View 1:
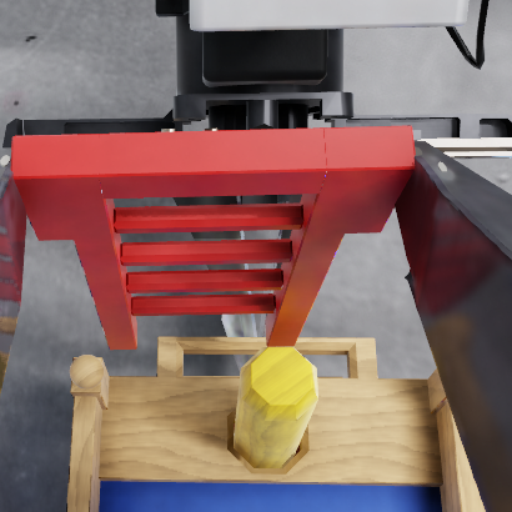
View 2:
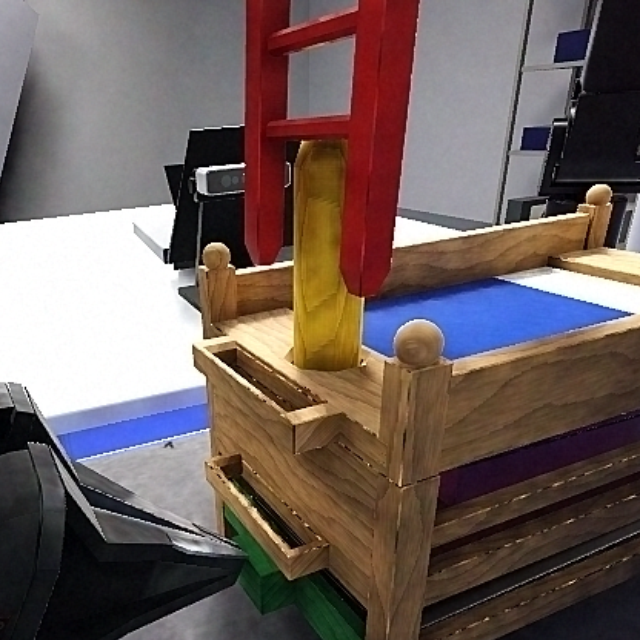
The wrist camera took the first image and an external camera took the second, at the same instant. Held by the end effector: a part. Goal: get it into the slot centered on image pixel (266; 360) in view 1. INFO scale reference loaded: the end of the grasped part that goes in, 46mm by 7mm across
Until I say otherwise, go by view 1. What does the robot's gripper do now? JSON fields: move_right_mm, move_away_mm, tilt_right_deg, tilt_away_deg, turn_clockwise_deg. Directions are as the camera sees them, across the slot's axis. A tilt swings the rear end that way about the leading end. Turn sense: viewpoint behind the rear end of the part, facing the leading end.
{"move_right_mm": 17.7, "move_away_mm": 5.1, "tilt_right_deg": -2, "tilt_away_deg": 4, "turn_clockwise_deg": 2}
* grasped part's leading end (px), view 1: x=201, y=339
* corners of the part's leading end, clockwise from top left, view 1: x=115, y=332, x=286, y=329, x=287, y=347, x=115, y=350
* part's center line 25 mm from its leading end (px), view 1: x=202, y=310
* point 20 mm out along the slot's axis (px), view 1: x=270, y=336
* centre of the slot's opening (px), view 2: x=258, y=371
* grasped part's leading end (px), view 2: x=306, y=278
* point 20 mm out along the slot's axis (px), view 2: x=256, y=296
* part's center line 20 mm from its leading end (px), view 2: x=311, y=178
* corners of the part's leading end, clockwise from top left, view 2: x=249, y=264, x=266, y=262, x=380, y=296, x=359, y=298
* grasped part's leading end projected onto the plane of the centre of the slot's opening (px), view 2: x=305, y=392
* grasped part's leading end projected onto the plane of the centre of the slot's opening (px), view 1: x=202, y=371
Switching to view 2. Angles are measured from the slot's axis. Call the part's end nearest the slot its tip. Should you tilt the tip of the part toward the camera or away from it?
away
